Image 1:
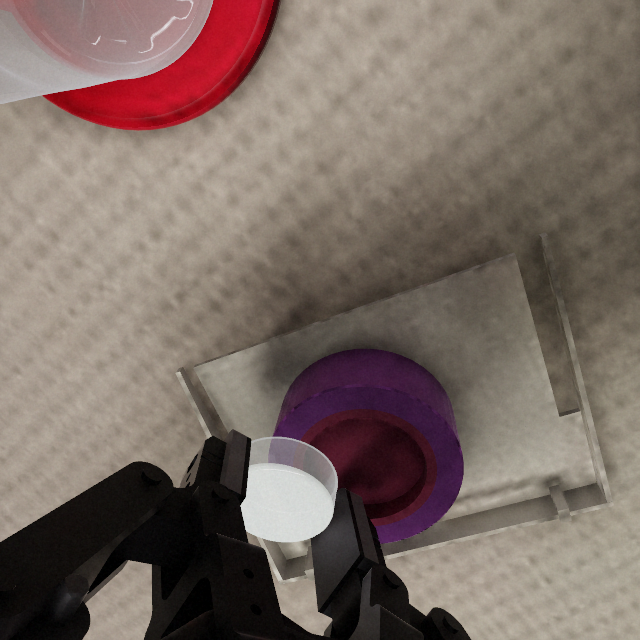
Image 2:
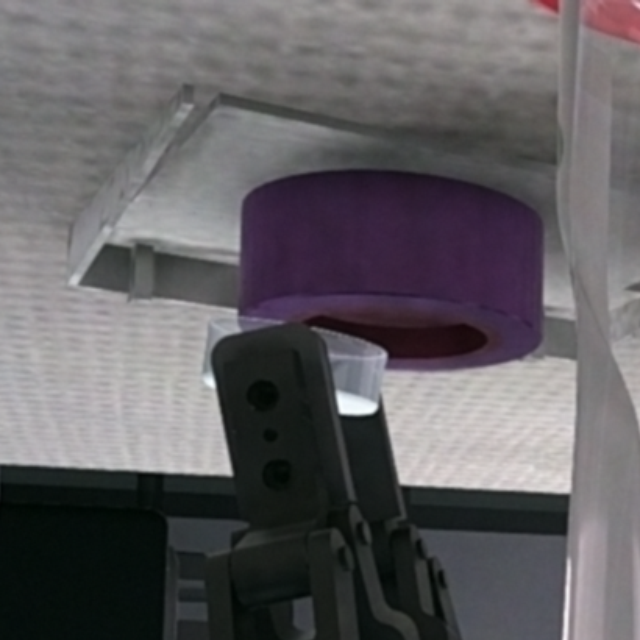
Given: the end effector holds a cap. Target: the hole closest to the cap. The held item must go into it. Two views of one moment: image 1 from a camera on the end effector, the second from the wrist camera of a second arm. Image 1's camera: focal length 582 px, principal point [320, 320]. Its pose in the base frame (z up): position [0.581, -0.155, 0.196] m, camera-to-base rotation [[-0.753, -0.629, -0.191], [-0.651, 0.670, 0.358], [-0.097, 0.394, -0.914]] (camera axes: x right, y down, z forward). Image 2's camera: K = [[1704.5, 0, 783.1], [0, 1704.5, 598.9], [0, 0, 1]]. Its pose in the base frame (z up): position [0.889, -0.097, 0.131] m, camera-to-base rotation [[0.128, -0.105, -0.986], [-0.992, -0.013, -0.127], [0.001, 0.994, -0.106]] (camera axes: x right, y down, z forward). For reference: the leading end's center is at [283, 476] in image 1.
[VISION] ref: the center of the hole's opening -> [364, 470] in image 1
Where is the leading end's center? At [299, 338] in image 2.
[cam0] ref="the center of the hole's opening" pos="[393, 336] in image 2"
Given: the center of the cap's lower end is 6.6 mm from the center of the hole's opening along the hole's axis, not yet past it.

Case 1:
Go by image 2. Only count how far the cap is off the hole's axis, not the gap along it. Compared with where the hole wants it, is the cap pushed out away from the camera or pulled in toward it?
Pulled in

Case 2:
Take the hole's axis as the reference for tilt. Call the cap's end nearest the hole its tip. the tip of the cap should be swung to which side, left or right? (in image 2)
left

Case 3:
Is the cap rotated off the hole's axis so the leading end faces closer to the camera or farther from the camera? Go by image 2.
closer

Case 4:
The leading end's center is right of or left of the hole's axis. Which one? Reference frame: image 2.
left

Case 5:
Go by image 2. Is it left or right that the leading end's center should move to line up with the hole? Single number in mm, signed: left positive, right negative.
-20

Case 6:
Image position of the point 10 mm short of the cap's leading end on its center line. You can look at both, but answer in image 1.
[278, 500]

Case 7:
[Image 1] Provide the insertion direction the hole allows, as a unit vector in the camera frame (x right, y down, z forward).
[0.10, -0.39, 0.91]

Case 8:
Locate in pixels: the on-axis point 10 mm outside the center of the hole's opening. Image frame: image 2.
[392, 378]

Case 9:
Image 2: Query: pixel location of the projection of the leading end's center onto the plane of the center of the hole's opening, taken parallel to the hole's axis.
[300, 308]

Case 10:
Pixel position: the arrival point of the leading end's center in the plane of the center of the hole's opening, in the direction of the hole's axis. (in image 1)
[286, 464]
